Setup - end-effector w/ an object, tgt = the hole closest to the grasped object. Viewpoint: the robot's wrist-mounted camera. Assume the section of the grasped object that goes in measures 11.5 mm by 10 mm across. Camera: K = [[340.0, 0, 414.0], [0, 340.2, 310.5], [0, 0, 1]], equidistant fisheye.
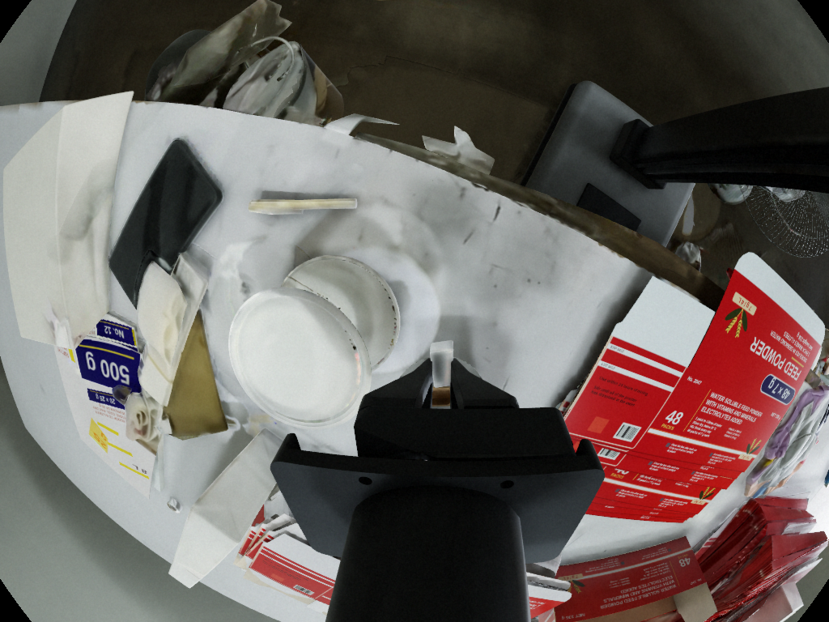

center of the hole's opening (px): (439, 396)
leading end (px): (442, 382)
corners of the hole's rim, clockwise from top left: (429, 388), (450, 387), (450, 404), (428, 404)
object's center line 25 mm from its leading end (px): (441, 348)
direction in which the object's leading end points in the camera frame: [0.07, 0.86, 0.51]
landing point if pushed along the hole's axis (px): (443, 395)

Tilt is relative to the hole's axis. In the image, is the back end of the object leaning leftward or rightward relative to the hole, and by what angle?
Rightward, 4°

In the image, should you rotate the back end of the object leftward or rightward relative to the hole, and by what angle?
Leftward, 4°

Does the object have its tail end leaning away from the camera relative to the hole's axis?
yes

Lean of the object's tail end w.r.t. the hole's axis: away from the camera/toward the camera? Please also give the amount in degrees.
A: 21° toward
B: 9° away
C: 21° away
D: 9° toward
C

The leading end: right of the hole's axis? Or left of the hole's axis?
right

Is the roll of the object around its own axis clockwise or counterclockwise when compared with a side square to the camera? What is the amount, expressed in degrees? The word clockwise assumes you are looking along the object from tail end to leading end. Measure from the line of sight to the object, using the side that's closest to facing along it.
clockwise, 1°

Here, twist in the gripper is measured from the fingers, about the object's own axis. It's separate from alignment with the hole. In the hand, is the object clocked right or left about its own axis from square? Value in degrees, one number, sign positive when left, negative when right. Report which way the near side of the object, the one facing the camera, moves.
-1

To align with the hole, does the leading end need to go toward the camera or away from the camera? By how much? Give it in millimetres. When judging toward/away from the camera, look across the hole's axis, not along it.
0 mm
